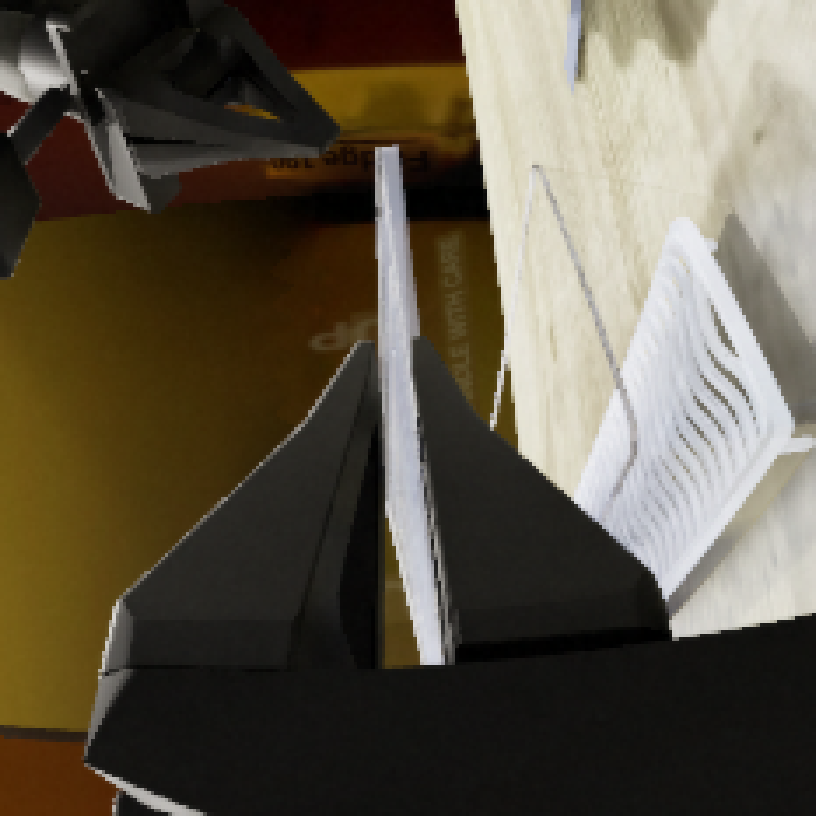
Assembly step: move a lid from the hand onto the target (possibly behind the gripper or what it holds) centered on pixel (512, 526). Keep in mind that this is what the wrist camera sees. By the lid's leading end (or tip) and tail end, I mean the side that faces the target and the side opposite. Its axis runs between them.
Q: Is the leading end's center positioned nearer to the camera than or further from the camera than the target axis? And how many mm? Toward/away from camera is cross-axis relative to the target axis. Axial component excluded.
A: Can't tell exactly from this view: probably between 23.0 mm nearer and 7.0 mm further. A closer look or another angle would help.
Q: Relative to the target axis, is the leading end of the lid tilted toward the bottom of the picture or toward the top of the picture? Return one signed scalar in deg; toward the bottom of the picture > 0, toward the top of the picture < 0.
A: 1
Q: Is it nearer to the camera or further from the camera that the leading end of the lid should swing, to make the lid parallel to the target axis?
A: Further
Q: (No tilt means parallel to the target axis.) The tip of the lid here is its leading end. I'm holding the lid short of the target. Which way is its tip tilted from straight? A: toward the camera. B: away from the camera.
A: A
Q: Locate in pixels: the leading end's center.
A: (438, 547)
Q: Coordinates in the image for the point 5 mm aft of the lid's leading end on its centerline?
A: (424, 548)
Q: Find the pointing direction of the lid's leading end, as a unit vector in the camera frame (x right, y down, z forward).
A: [0.99, -0.09, -0.08]
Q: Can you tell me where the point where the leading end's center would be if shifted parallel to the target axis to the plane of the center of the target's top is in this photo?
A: (519, 539)
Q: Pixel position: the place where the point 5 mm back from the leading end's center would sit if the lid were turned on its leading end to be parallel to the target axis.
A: (425, 548)
